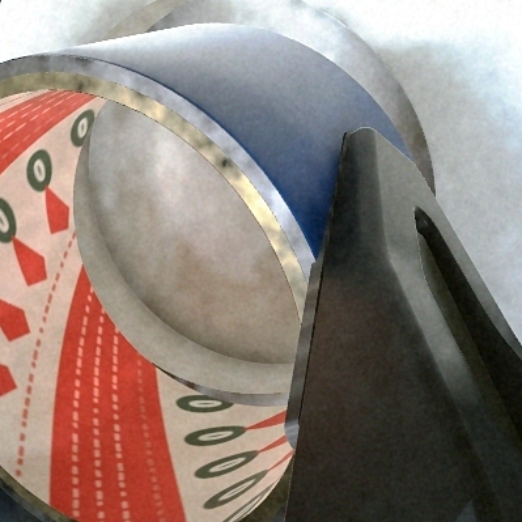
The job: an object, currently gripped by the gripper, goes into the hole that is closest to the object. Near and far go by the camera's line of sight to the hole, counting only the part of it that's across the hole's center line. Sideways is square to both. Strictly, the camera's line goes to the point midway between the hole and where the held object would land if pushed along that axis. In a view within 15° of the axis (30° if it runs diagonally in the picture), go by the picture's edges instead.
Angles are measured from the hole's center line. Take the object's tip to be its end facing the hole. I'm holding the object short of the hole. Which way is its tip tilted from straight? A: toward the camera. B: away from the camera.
A
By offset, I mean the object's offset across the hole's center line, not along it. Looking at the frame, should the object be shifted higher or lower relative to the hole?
Higher
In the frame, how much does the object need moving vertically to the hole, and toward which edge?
6.5 mm, toward the top edge
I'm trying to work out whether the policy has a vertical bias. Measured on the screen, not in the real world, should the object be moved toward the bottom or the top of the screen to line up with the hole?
Top
